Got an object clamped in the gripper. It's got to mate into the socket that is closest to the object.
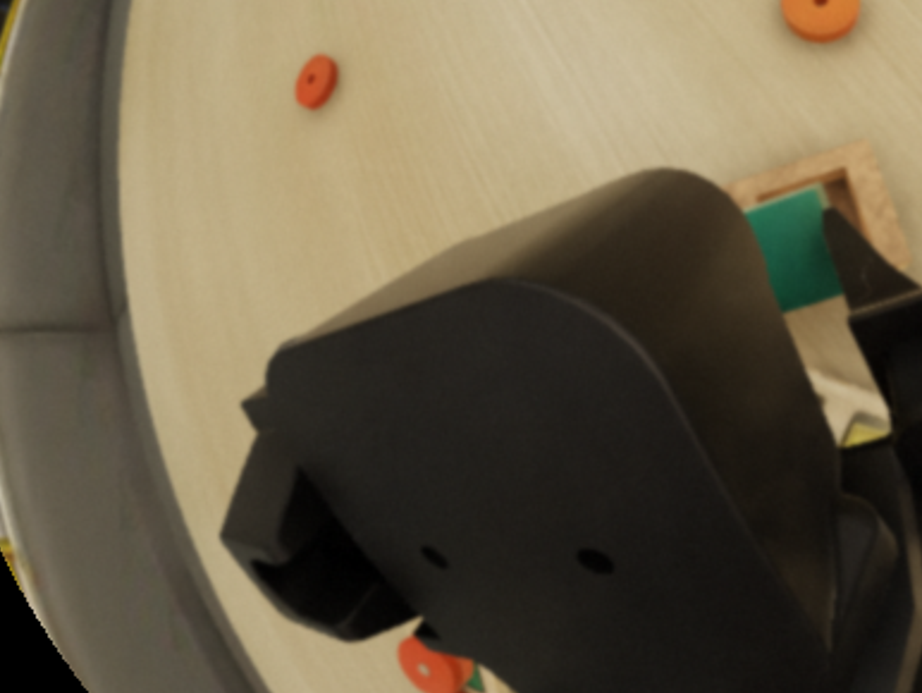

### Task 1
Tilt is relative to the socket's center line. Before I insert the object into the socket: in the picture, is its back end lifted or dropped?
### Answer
Dropped
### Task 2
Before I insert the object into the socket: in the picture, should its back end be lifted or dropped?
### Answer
Lifted
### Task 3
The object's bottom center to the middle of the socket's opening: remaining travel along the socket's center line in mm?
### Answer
Hard to tell when looking along the axis: about 8 to 30 mm. A side view would settle it.
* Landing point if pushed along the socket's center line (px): (793, 251)
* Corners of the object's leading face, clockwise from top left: (726, 214), (821, 180), (854, 272), (759, 302)
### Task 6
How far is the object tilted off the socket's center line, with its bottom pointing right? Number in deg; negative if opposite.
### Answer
+4
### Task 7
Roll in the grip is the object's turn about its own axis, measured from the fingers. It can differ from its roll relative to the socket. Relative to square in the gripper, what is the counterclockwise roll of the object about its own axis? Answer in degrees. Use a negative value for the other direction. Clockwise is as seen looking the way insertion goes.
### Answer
0
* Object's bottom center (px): (790, 243)
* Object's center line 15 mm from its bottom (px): (783, 252)
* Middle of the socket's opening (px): (814, 224)
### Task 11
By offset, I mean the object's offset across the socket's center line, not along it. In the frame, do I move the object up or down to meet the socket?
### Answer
up
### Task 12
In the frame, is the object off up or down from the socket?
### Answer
down
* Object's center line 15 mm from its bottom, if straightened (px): (786, 236)
